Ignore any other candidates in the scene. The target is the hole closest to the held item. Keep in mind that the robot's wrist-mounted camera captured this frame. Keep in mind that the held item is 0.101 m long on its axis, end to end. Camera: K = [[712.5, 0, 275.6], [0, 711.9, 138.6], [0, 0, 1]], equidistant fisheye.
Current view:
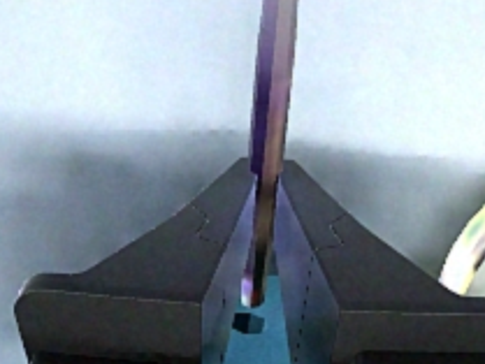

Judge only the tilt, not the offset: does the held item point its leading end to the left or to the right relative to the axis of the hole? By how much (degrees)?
Right, 3 degrees
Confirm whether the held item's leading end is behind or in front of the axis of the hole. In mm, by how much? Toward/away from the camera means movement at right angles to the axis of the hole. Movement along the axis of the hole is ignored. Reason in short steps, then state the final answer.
Leading end at (252, 300), hole at (247, 323)
Gap along the axis ≈ 6.8 mm
Pushed straight in, it lands at (248, 323)
Its miss has a component of 0.3 px toward the viewer
Scale that way ≈ 1.87 px/mm
Offset = 0.3 / 1.87 = 0.2 mm
Answer: In front, 0.2 mm
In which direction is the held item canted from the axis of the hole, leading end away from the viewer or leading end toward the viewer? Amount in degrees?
Away, 12 degrees
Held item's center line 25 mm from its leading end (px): (260, 218)
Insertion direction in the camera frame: [-0.15, 0.96, 0.24]
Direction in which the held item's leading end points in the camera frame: [-0.09, 0.89, 0.44]
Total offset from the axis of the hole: 0.3 mm
